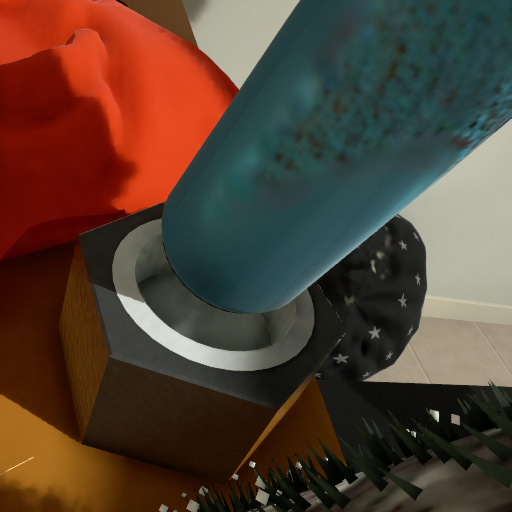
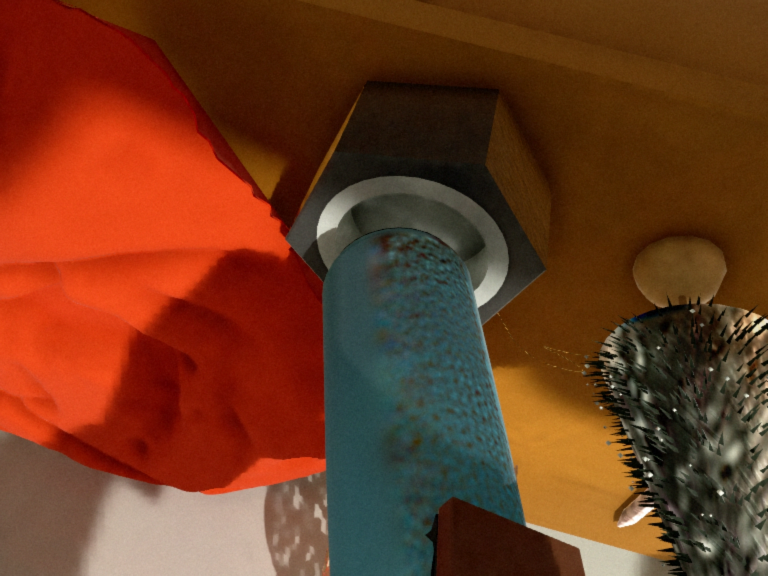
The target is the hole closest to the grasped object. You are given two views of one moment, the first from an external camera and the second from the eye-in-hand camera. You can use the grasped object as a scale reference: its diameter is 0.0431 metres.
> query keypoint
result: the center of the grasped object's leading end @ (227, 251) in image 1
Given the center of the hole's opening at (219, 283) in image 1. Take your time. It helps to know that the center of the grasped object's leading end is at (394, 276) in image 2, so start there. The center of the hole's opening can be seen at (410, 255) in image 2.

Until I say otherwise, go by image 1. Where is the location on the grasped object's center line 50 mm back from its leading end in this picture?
(337, 129)
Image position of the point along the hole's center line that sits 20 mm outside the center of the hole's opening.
(243, 230)
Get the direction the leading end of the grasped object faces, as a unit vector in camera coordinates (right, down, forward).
[-0.50, 0.50, 0.71]
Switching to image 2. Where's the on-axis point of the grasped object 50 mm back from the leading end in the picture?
(412, 418)
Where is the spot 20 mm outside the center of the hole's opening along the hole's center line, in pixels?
(396, 303)
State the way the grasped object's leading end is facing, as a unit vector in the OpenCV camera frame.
[-0.07, -0.70, 0.71]
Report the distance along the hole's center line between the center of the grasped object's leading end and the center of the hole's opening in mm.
9.9 mm
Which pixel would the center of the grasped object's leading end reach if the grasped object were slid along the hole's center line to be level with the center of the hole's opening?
(401, 254)
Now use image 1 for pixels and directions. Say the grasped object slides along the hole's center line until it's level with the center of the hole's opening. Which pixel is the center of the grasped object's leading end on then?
(215, 276)
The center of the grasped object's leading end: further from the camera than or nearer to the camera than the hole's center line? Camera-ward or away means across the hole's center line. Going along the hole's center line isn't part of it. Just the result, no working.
Further
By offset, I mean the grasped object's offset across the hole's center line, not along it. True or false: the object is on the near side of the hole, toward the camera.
False
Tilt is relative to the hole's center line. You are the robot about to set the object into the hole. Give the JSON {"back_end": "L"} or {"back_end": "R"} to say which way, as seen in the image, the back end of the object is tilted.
{"back_end": "R"}
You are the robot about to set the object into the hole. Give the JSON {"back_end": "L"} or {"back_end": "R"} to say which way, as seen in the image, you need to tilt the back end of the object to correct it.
{"back_end": "L"}
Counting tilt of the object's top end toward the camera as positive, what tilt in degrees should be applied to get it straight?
-12°
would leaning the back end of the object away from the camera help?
yes
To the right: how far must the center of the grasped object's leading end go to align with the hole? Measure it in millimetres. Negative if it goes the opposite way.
1.7
